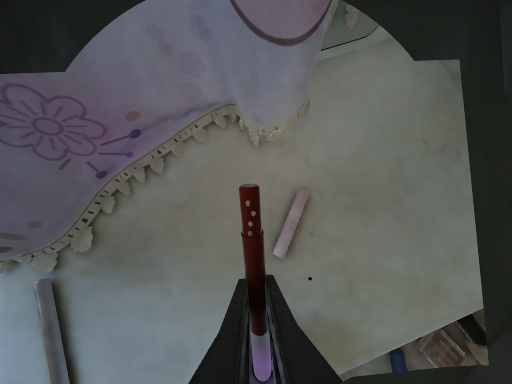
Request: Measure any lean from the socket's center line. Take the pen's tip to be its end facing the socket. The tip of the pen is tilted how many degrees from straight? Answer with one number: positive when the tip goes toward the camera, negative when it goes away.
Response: +4°
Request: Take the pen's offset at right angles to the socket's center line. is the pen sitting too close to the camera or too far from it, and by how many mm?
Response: too close to the camera, 3.1 mm
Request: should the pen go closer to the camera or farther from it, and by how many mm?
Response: farther from the camera, 3.1 mm
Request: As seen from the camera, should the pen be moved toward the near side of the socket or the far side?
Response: far
